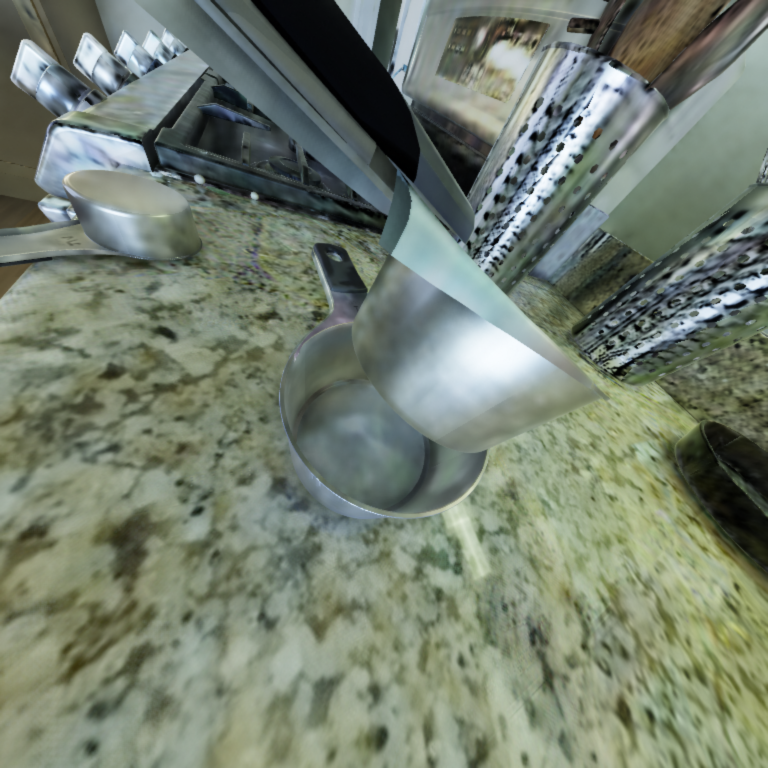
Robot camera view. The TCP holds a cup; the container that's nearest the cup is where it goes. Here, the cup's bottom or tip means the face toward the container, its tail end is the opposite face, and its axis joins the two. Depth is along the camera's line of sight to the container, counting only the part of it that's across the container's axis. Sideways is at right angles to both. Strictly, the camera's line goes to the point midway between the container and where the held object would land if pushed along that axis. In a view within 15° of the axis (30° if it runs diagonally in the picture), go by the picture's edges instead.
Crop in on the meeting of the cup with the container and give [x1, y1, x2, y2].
[130, 240, 570, 680]
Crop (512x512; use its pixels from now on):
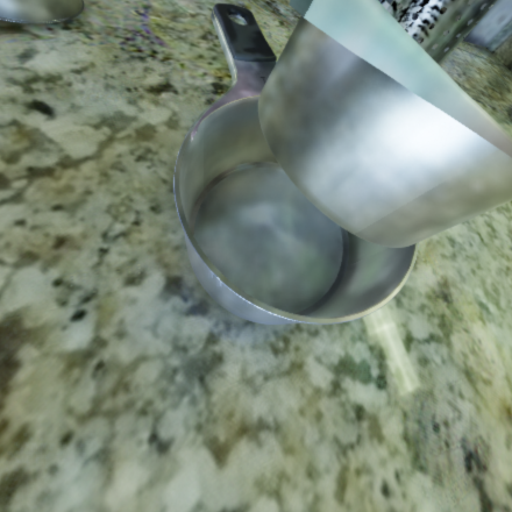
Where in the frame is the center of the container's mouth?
[311, 179]
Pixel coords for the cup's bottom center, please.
[342, 156]
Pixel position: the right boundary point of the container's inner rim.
[412, 256]
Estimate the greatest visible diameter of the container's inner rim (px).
255
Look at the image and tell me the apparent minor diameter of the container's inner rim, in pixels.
199
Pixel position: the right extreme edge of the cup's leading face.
[414, 225]
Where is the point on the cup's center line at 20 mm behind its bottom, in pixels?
[390, 111]
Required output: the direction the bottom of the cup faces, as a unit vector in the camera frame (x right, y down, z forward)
[-0.57, 0.62, 0.54]
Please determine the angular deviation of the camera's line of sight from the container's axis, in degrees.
41
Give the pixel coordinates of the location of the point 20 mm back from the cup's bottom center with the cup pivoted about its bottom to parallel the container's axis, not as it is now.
[378, 111]
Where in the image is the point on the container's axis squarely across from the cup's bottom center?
[326, 158]
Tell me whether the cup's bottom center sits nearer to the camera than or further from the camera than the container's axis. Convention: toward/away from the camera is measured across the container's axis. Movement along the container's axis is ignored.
further
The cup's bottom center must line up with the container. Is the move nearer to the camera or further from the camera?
nearer
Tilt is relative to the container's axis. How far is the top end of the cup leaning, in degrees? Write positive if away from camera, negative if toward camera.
+17°
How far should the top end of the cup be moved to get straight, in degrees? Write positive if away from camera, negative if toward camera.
-17°
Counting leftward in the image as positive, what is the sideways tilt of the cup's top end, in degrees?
-8°
